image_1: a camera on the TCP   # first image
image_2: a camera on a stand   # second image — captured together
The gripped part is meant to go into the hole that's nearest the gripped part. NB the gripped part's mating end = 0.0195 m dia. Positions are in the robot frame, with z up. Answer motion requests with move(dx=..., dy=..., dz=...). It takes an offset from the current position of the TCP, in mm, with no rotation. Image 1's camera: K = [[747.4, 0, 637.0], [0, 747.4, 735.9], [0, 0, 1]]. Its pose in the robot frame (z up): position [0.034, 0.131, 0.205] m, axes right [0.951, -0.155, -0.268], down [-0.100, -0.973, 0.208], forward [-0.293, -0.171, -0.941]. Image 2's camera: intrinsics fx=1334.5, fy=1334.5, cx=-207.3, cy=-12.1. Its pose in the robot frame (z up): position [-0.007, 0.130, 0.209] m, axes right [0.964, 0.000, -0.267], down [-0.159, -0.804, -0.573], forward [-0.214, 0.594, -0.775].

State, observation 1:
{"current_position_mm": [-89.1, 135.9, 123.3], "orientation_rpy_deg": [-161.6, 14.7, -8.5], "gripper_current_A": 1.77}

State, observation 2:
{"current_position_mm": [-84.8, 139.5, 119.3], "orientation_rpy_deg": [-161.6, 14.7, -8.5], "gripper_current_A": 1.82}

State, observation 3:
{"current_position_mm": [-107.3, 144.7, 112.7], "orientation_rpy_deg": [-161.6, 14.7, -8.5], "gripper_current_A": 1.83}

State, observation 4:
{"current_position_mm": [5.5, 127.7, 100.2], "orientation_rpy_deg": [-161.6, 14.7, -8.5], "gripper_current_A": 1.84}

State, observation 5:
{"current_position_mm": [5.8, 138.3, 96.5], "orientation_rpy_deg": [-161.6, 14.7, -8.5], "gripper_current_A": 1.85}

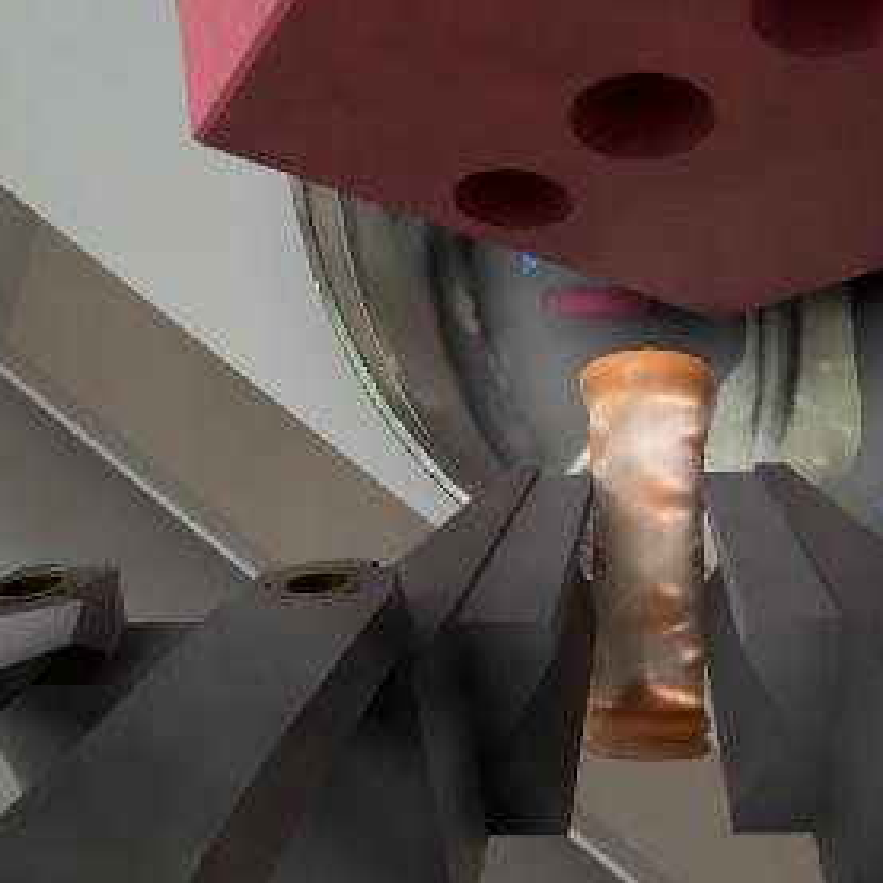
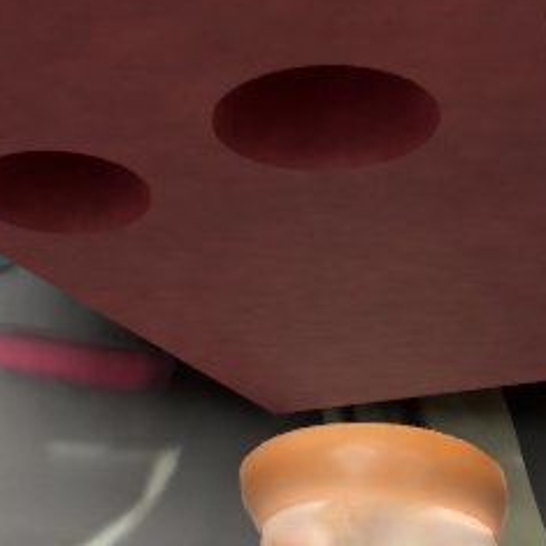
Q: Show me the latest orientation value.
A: [-161.6, 14.7, -8.5]

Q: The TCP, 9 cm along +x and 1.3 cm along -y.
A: move(dx=90.0, dy=-13.0, dz=0.0)

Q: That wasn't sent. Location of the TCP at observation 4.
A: [5.5, 127.7, 100.2]
